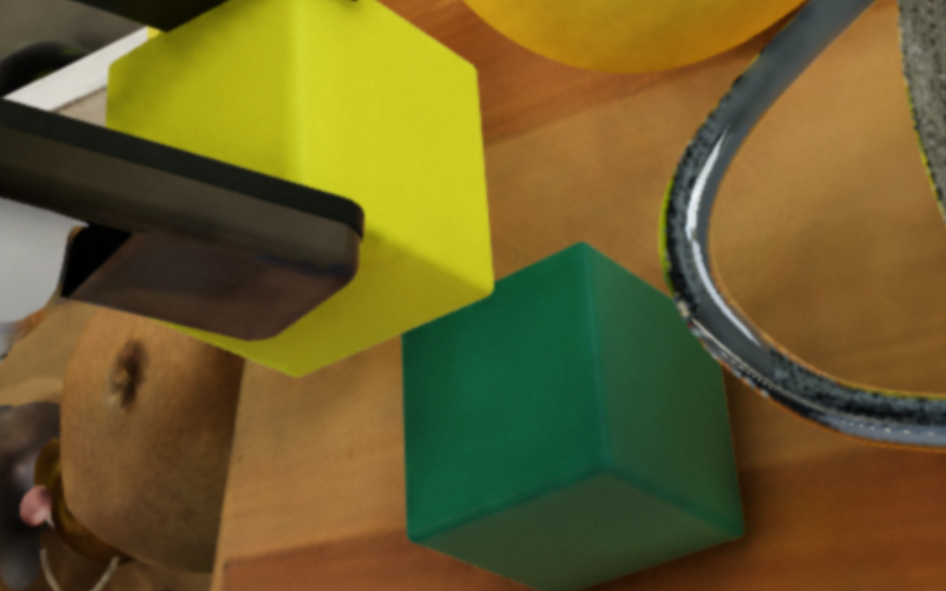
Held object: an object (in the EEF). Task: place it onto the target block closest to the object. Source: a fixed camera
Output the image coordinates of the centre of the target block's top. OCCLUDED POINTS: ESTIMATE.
(492, 388)

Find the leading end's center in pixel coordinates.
(388, 224)

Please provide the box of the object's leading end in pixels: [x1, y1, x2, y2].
[294, 65, 499, 382]

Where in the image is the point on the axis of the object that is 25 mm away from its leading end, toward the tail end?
(224, 138)

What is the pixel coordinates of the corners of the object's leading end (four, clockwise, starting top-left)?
(294, 163), (480, 65), (499, 296), (297, 382)

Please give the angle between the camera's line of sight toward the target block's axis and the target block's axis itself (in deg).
45°

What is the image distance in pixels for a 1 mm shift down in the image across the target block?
8.6

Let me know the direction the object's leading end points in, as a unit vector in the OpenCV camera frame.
[0.62, 0.34, 0.71]

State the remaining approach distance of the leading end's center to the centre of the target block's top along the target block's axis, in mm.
18.2 mm

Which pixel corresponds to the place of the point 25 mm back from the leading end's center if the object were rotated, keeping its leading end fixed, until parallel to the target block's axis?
(222, 128)

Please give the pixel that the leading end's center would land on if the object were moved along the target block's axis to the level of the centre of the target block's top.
(490, 283)

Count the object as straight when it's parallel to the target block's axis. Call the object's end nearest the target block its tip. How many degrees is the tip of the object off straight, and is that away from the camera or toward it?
3°, away from the camera

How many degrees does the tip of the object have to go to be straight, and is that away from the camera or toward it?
3°, toward the camera

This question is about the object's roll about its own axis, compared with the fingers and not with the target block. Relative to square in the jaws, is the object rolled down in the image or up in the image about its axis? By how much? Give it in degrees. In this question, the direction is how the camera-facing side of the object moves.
up, 5°

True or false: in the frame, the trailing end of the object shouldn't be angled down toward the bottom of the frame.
True

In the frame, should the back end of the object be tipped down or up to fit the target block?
up

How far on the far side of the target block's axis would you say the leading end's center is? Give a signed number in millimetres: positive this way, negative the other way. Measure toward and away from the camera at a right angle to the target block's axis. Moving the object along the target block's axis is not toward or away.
8.9

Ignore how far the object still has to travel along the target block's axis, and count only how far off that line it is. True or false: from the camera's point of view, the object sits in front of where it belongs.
False
